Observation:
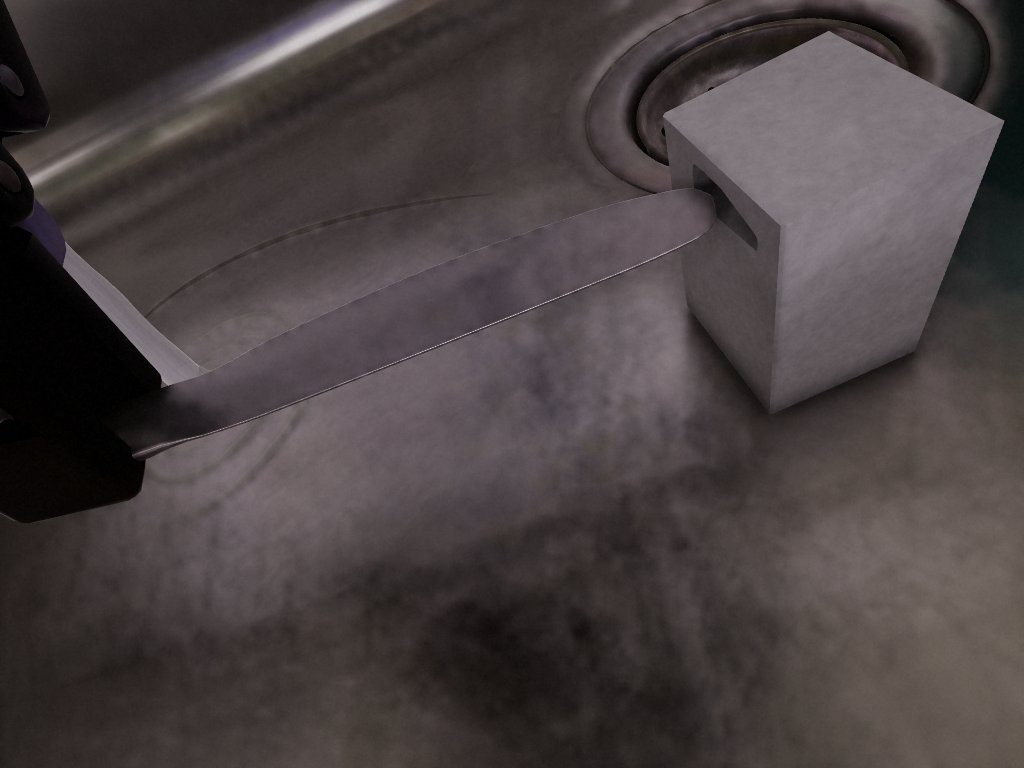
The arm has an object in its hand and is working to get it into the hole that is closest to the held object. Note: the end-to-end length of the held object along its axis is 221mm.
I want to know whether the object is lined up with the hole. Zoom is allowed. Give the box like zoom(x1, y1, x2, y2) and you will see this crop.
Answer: zoom(450, 70, 860, 480)
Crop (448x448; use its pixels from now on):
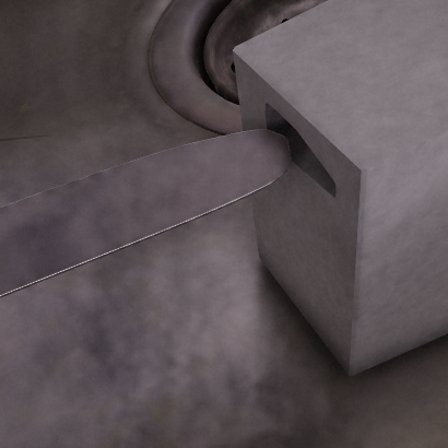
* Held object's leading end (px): [289, 142]
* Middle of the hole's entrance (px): [298, 150]
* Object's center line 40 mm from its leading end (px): [38, 241]
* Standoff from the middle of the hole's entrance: 0.4 mm
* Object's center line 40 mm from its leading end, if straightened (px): [45, 259]
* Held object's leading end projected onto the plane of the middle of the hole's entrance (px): [291, 140]
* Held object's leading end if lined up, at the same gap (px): [295, 151]
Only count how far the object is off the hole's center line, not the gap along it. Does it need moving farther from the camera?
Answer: No.
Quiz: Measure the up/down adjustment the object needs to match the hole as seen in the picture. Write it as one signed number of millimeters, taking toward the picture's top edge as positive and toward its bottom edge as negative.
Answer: -1.7 mm
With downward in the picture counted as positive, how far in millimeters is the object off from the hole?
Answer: -1.7 mm
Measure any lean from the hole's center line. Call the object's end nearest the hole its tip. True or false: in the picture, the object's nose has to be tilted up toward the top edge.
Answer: True
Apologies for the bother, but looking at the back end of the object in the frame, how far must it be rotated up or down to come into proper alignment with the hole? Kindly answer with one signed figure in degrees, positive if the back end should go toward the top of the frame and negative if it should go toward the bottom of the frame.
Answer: -4.4°
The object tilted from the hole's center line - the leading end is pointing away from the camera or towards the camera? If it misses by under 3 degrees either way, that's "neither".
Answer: neither
